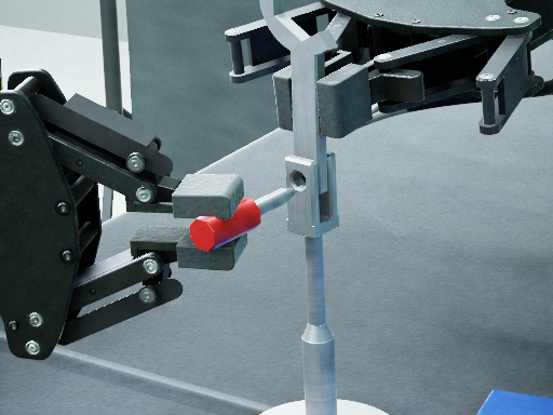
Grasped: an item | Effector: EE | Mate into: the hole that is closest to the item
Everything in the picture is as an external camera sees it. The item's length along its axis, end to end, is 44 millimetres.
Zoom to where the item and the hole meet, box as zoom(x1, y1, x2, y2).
zoom(230, 130, 350, 250)
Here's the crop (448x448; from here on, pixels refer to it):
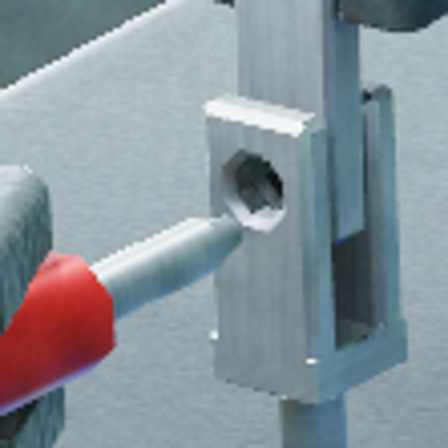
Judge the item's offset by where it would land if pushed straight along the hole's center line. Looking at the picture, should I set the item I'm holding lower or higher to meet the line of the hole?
higher
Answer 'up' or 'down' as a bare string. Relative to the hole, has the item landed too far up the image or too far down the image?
down
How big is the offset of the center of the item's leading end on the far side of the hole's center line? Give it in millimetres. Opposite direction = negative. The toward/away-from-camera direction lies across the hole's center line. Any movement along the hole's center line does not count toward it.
-4
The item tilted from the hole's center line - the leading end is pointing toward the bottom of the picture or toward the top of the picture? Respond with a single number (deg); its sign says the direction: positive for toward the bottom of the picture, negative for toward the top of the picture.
-0.9
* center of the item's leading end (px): x=233, y=231
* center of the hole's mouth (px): x=254, y=189
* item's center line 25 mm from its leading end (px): x=44, y=322
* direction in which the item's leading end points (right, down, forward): [0.63, -0.31, 0.72]
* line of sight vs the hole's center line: 45.5°
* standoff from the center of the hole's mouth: 9 mm
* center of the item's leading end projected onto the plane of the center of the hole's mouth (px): x=298, y=201
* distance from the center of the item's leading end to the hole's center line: 5 mm
